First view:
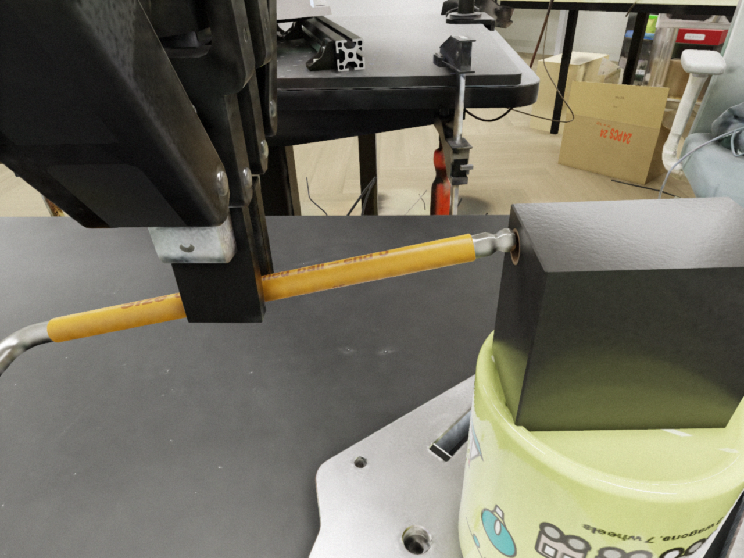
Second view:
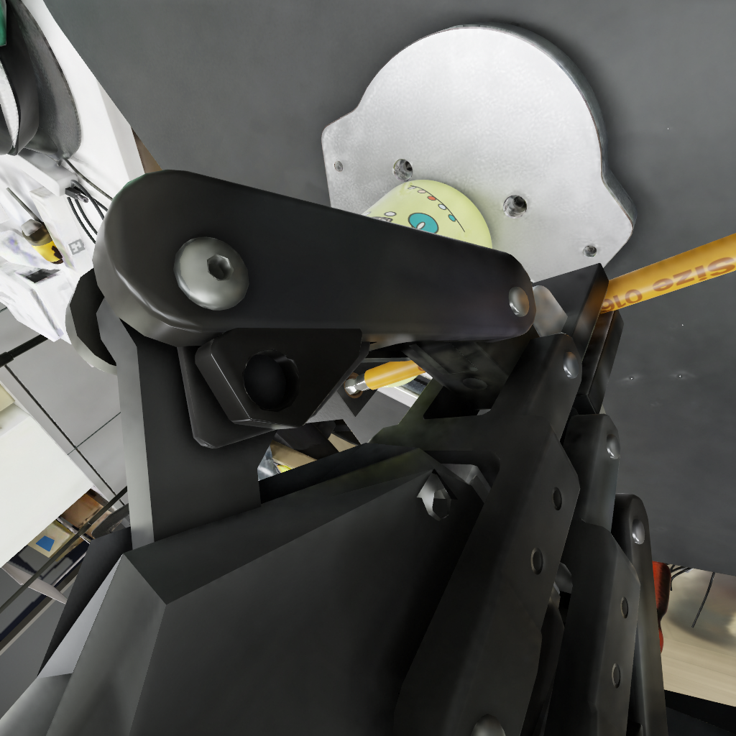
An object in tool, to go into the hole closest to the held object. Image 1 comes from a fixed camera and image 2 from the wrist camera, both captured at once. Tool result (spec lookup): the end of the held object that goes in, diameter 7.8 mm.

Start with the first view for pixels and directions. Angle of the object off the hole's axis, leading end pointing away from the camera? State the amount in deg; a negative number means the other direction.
-5
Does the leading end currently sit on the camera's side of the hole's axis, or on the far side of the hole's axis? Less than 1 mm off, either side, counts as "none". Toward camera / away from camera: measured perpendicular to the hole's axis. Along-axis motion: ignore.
camera's side
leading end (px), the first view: (514, 238)
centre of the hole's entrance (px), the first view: (515, 246)
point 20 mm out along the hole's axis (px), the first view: (443, 248)
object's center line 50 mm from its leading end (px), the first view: (338, 274)
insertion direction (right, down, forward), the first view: [1.00, -0.03, -0.03]
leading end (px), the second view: (348, 387)
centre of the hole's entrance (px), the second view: (353, 385)
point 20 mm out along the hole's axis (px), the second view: (389, 378)
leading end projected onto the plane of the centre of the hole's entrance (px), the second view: (347, 387)
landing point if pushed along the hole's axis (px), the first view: (517, 238)
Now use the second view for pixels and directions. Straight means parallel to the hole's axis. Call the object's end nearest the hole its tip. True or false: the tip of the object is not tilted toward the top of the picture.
True
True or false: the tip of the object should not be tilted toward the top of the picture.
False
